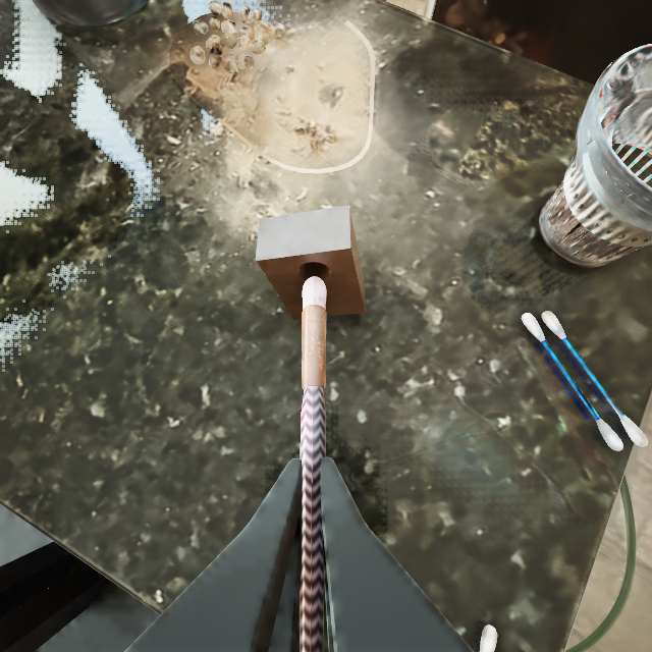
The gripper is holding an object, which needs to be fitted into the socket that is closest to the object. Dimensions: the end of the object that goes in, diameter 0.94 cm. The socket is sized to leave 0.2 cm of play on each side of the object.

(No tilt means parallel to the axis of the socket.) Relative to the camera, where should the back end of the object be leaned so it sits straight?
Away from the camera

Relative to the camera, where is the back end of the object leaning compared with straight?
Toward the camera
